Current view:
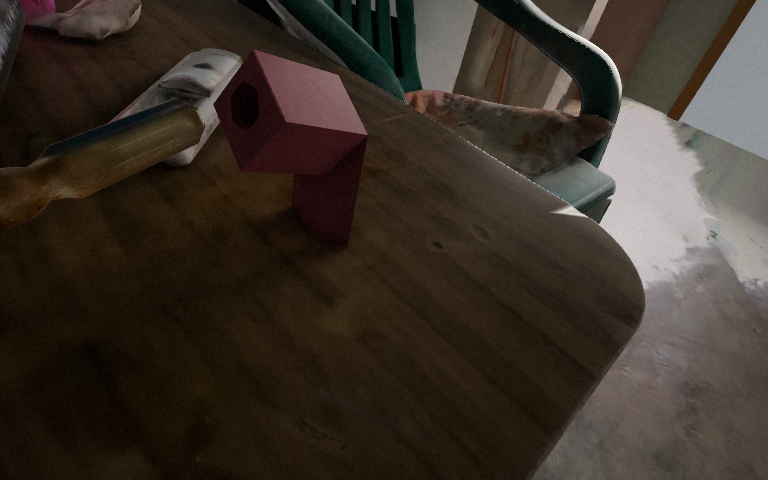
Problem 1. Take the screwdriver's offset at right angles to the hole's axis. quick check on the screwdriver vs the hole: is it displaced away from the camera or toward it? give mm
toward the camera, 1.6 mm

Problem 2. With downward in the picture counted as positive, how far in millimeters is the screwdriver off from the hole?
+5.9 mm

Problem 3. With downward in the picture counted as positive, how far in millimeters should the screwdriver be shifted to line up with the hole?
-5.9 mm

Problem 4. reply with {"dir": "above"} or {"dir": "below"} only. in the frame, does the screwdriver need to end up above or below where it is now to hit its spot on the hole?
{"dir": "above"}

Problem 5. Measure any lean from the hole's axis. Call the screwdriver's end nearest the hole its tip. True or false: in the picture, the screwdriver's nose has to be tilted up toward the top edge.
False
